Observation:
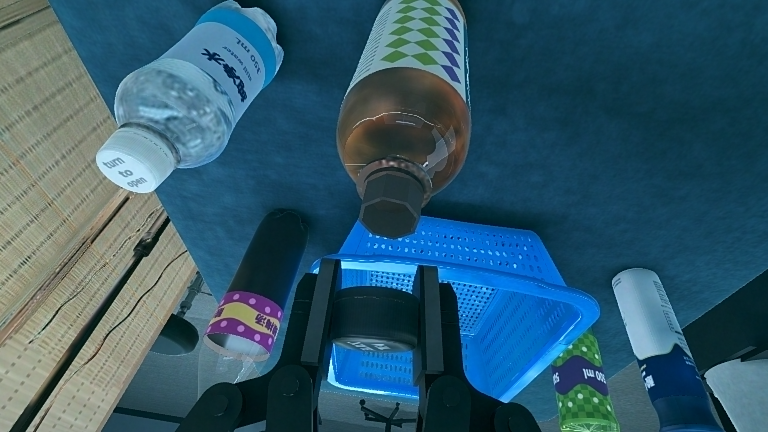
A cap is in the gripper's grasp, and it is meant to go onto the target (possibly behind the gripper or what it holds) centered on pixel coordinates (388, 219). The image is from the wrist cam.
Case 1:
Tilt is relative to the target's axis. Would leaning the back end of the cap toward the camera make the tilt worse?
No
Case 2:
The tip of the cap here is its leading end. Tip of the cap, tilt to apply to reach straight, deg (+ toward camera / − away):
-14°
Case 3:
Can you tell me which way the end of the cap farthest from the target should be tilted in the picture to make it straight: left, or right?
Left
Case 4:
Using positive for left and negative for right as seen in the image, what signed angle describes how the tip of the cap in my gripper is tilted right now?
5°
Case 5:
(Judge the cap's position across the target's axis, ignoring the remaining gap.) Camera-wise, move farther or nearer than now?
Nearer
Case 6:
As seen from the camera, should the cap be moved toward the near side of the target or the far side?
near
